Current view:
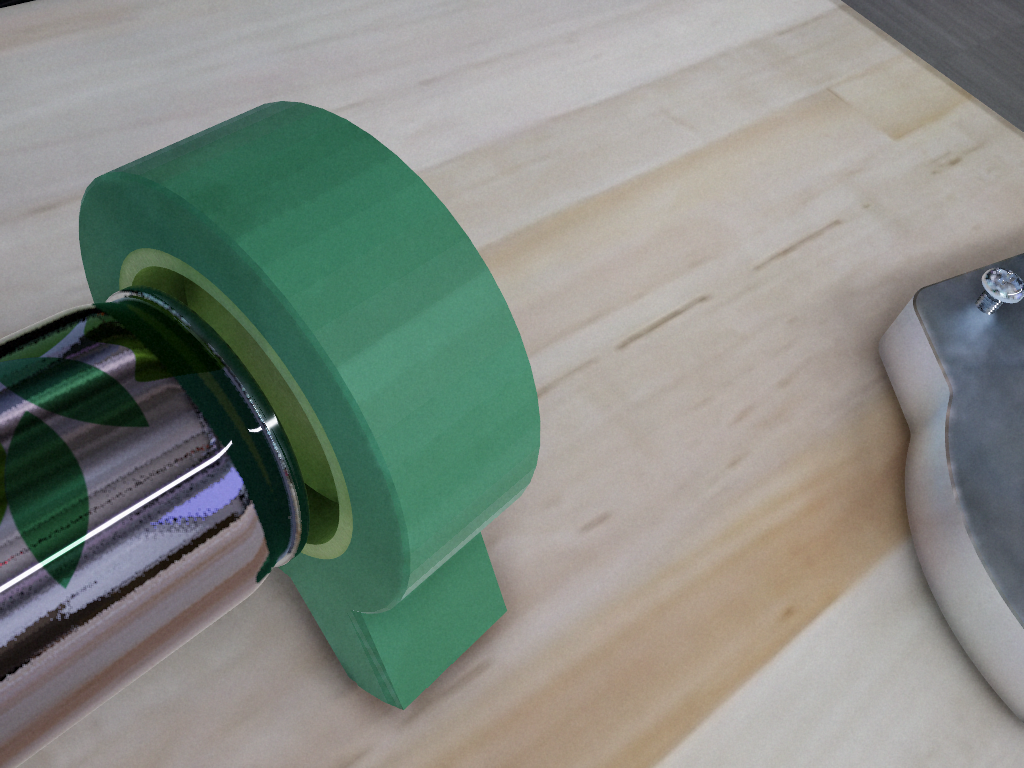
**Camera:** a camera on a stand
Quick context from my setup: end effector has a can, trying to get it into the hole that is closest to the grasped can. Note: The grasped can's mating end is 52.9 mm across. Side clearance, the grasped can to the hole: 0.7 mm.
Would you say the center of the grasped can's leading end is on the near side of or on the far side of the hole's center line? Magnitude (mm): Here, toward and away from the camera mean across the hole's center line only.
0 mm

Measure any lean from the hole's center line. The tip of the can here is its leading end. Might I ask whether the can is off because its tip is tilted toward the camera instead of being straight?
No

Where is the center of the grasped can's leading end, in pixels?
(207, 427)

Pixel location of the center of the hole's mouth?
(230, 412)

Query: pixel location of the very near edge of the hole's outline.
(283, 378)

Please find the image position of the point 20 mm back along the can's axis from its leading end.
(97, 492)

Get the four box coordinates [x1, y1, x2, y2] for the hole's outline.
[130, 266, 338, 544]

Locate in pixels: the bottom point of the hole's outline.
(321, 544)

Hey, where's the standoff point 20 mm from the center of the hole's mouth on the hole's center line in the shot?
(125, 479)

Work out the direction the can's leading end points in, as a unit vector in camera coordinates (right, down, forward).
[0.64, -0.46, 0.61]

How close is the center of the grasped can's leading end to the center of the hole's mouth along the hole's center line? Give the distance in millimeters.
5 mm

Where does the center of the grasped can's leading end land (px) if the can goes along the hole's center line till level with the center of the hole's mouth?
(231, 412)

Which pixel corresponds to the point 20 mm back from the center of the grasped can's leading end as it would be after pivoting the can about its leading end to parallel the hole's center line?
(98, 497)
